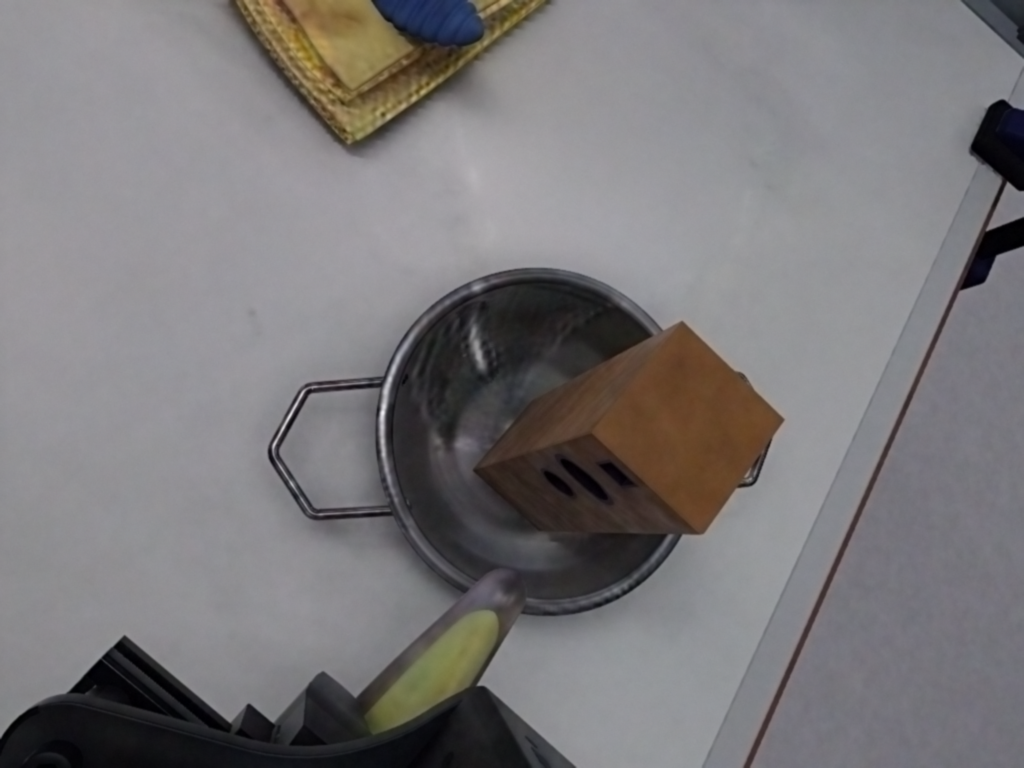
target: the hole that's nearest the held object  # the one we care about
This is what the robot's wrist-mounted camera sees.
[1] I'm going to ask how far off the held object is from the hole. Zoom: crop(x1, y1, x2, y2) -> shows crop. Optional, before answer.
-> crop(340, 340, 740, 740)
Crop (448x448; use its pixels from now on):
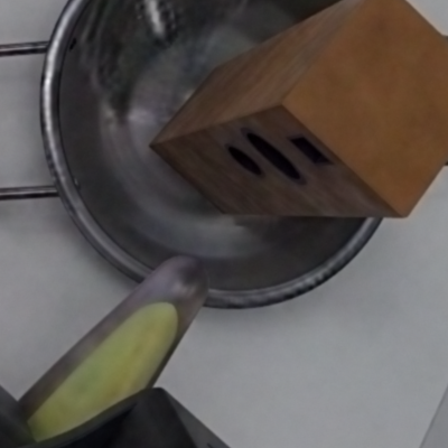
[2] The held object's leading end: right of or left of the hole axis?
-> Right
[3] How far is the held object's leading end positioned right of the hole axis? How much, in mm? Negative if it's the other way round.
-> 1.6
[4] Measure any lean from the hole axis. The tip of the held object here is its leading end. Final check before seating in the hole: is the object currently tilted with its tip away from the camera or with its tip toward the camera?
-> It is tilted with its tip 4° toward the camera.
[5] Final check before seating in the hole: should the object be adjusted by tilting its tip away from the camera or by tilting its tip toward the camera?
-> It should be adjusted by tilting its tip 4° away from the camera.
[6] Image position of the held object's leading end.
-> [201, 261]
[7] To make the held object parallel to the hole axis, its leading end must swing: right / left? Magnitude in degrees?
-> Left, 3°
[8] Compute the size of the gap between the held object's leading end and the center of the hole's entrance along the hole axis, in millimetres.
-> 24.2 mm
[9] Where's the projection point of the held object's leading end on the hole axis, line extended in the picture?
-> [195, 254]
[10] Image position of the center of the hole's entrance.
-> [273, 156]
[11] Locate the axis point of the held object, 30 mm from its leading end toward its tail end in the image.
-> [90, 389]
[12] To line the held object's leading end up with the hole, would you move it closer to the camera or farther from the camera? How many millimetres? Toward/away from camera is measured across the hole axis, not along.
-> Closer, 3.0 mm
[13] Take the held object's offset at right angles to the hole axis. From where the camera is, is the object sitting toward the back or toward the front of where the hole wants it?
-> back
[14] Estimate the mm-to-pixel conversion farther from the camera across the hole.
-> 1.4
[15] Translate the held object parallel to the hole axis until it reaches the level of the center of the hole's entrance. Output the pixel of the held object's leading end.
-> [277, 164]
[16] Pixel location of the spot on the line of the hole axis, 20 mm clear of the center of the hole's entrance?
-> [209, 236]
